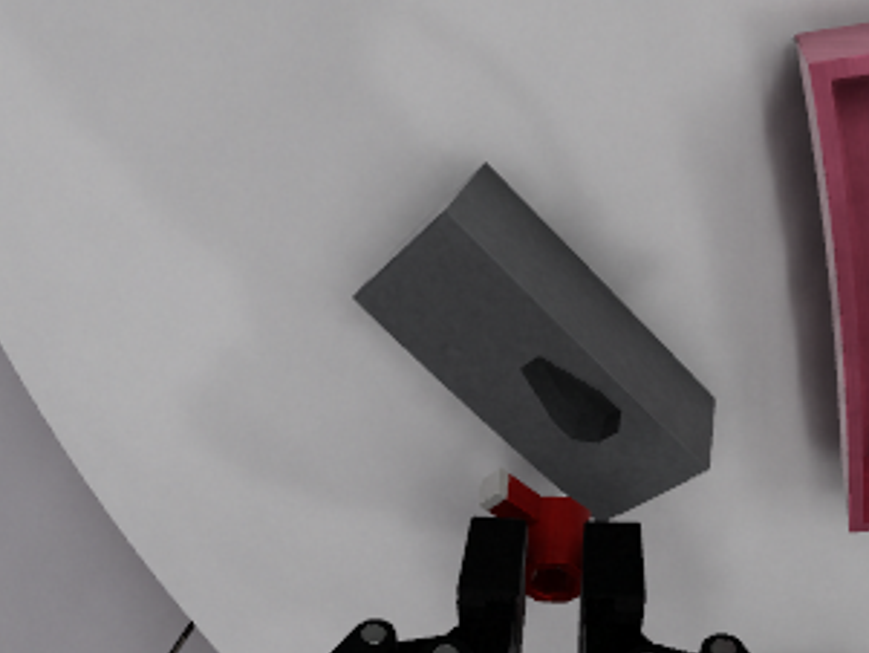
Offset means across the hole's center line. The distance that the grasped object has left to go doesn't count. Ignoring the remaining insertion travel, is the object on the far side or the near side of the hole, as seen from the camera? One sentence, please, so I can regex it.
It is on the far side.
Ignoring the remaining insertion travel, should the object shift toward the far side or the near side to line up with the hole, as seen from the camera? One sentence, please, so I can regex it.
It should shift toward the near side.
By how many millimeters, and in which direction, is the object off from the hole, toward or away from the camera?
3.3 mm away from the camera
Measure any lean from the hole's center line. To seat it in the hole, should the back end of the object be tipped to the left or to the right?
left
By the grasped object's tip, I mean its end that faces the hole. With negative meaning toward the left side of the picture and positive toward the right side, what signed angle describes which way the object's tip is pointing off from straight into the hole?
-10°
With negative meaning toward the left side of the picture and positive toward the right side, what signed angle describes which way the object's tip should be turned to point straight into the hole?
+10°
